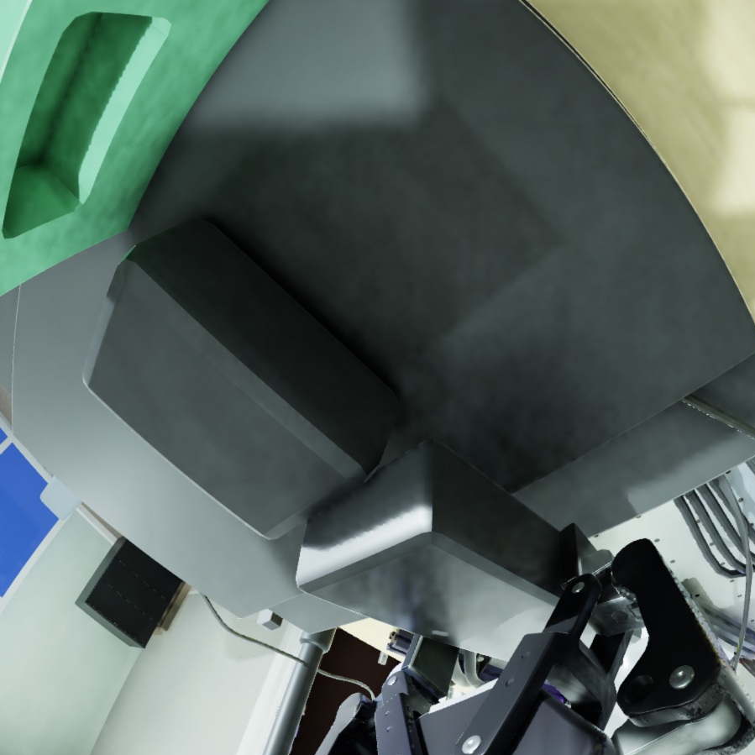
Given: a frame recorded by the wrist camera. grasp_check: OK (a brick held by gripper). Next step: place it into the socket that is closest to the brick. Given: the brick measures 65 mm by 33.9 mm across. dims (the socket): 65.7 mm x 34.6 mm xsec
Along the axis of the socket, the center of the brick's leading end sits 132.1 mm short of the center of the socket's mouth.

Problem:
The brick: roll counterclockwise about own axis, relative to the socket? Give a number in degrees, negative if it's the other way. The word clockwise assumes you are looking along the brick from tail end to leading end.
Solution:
-1
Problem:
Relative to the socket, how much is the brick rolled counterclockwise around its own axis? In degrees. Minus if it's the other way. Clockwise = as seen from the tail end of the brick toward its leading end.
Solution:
-1
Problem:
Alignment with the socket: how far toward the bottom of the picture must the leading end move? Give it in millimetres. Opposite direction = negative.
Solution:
-25
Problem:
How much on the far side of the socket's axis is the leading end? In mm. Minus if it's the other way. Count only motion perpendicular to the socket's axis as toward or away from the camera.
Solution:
24
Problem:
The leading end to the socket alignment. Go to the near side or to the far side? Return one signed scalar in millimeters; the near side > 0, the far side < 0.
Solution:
24
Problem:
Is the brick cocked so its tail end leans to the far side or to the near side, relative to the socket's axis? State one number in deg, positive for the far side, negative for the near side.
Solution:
10
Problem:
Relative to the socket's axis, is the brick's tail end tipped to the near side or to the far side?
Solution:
Far side
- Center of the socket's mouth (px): x=75, y=128
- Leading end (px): x=353, y=516
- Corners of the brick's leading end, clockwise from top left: x=305, y=509, x=429, y=432, x=427, y=525, x=290, y=586
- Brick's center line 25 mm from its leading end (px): x=411, y=547
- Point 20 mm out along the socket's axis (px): x=115, y=167
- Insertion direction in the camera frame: [-0.68, -0.64, -0.35]
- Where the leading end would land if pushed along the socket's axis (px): x=42, y=230
